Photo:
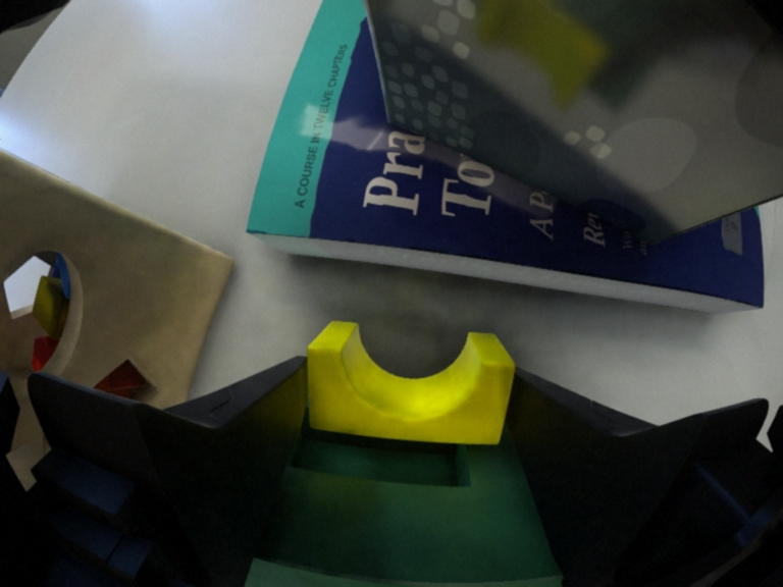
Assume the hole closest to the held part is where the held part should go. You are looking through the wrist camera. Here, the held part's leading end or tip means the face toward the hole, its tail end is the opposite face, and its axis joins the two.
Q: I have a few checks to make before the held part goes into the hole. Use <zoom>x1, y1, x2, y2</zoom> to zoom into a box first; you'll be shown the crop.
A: <zoom>160, 177, 570, 587</zoom>
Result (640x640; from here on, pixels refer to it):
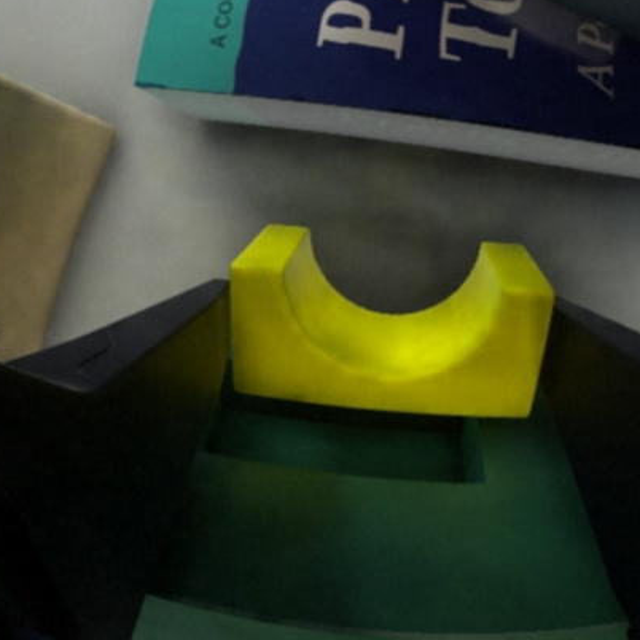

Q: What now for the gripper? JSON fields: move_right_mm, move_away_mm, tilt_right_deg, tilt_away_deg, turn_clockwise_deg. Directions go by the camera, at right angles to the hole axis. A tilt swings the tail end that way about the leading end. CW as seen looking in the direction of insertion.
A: {"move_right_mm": -10.1, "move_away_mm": -9.4, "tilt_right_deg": 0, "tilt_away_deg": -7, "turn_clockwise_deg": 0}

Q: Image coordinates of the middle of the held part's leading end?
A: (383, 374)

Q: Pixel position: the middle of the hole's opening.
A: (333, 418)

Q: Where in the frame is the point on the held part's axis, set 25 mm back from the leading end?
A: (393, 269)

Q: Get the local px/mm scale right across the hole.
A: 4.7

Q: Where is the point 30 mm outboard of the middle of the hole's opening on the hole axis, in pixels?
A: (338, 297)

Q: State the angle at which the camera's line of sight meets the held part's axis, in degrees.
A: 59 degrees

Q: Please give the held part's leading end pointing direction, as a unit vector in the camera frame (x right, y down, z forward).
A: [-0.06, 0.98, 0.19]

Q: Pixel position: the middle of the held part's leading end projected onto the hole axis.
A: (334, 398)

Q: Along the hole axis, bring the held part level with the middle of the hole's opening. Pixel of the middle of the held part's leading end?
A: (381, 393)

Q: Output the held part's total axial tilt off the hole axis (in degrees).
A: 7 degrees
